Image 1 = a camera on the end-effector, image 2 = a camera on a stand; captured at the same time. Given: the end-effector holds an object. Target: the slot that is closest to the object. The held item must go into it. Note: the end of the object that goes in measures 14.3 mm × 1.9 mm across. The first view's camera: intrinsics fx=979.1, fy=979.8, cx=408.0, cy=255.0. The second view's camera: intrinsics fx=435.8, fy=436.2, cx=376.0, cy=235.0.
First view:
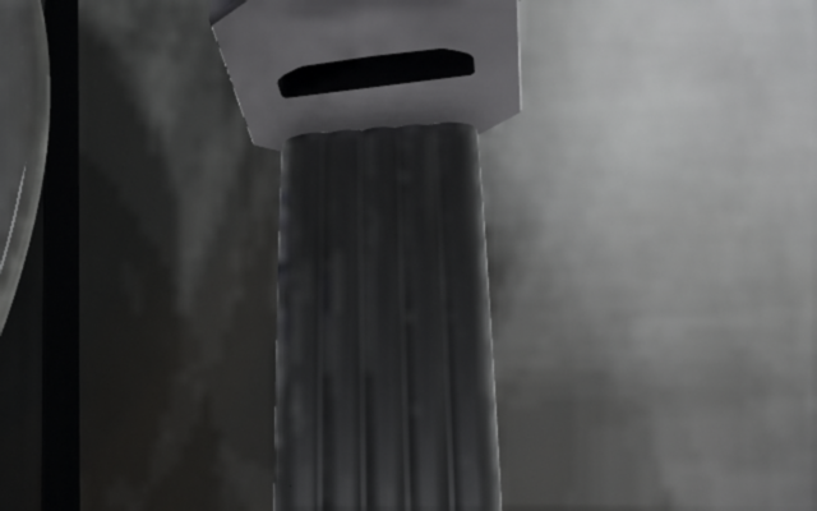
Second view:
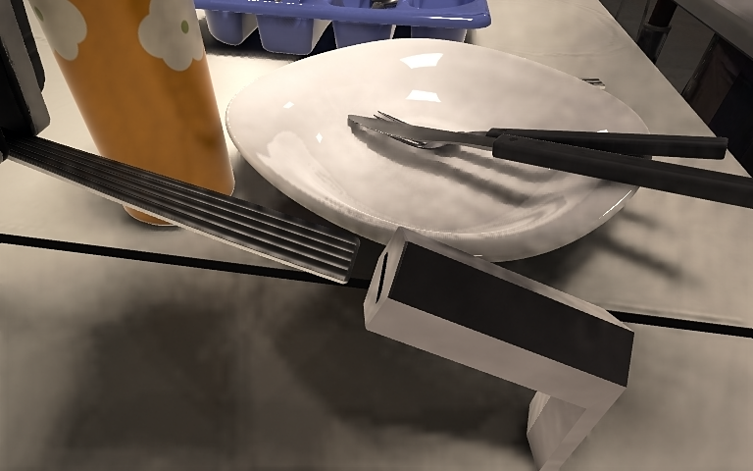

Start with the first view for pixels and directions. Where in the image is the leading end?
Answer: (379, 128)
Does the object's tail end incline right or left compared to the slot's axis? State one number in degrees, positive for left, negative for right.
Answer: 1
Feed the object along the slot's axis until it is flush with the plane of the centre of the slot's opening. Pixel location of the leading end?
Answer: (375, 56)
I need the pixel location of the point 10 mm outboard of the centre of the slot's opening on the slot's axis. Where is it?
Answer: (380, 166)
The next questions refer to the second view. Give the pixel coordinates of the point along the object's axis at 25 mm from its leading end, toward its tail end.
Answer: (252, 226)
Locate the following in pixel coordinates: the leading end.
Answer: (354, 260)
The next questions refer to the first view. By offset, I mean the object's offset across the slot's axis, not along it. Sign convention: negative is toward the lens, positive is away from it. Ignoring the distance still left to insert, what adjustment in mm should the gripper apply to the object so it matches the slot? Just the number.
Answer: 1.5
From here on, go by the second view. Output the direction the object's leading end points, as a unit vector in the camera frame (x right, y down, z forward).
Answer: [0.95, 0.32, 0.06]
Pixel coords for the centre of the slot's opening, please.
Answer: (382, 275)
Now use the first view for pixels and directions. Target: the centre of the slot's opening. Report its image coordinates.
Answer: (375, 71)
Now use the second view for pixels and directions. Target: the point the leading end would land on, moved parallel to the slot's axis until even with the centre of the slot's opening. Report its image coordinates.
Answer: (385, 272)
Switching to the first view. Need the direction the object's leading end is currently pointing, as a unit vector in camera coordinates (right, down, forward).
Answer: [-0.03, -0.86, 0.50]
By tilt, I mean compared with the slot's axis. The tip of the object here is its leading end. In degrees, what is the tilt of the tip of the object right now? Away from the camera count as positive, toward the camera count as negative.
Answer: -6°
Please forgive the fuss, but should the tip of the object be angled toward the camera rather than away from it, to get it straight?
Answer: No
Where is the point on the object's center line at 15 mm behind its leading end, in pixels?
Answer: (383, 312)
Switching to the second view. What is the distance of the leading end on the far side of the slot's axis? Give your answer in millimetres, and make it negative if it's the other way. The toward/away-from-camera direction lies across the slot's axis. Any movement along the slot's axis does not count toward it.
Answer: -1.3
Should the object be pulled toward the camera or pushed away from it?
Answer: pushed
